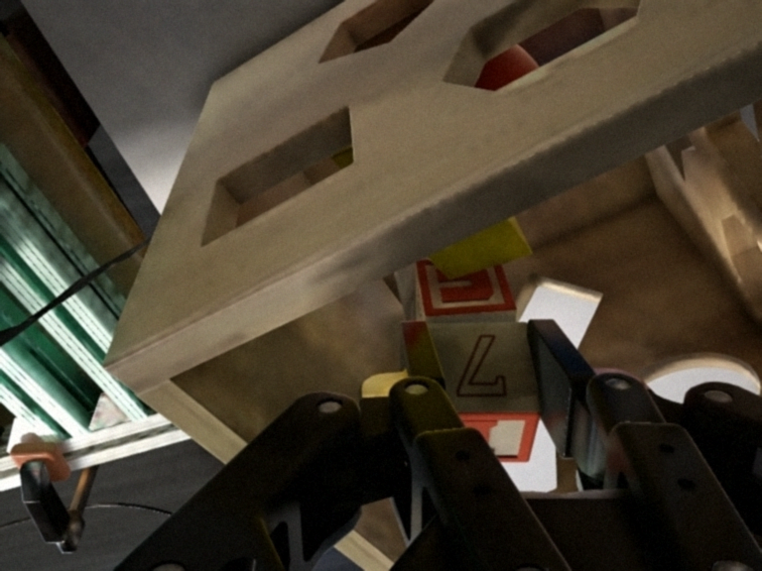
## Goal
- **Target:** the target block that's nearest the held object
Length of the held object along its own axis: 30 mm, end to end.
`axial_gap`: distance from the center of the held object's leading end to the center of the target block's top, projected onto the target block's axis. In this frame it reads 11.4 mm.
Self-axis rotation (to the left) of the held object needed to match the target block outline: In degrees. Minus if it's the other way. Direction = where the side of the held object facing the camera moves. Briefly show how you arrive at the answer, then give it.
Across its leading end, its midline runs from (425, 350) to (523, 349)
Matched to the target block, that would run from (425, 349) to (523, 350)
So it's rolled about 2° to the left
Answer: -2
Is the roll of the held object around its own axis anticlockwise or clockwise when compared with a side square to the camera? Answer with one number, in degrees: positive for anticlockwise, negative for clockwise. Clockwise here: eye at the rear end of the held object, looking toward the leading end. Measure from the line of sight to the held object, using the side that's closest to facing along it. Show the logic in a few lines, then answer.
Across its leading end, its midline runs from (425, 350) to (523, 349)
Square to the camera, that would run from (425, 352) to (523, 347)
So it's rolled about 5° clockwise
Answer: -5
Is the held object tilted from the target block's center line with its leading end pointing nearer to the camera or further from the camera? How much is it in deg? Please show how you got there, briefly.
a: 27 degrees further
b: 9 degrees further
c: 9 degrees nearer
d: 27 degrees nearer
Leading end at (473, 350)
20 mm back along its center line: (478, 407)
If it were straight, that would be at (486, 400)
The difference has a component of 6.6 px further from the camera
At about 2.22 px/mm, that's 6.6 / 2.22 = 3.0 mm
Its rear end leans asin(3.0 / 20) = 9° that way, so its leading end points nearer to the camera
Answer: c
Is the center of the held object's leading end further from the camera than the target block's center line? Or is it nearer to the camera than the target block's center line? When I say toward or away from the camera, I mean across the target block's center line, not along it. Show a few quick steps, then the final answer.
Leading end at (473, 350), target block at (469, 346)
Gap along the axis ≈ 11.4 mm
Pushed straight on, it lands at (467, 324)
Its miss has a component of 21.2 px nearer to the camera
Scale that way ≈ 2.15 px/mm
Offset = 21.2 / 2.15 = 9.9 mm
Answer: Nearer
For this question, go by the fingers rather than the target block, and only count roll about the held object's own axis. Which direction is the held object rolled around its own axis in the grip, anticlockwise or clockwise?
Anticlockwise
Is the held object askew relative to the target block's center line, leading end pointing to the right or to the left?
Right
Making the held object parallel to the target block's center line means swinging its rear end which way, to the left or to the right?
Right
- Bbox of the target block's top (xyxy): [424, 308, 518, 380]
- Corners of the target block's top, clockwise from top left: (424, 315), (518, 308), (510, 373), (424, 380)
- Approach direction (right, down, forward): [-0.06, -0.63, 0.77]
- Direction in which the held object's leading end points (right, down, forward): [0.04, -0.76, 0.65]
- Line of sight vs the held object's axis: 56 degrees
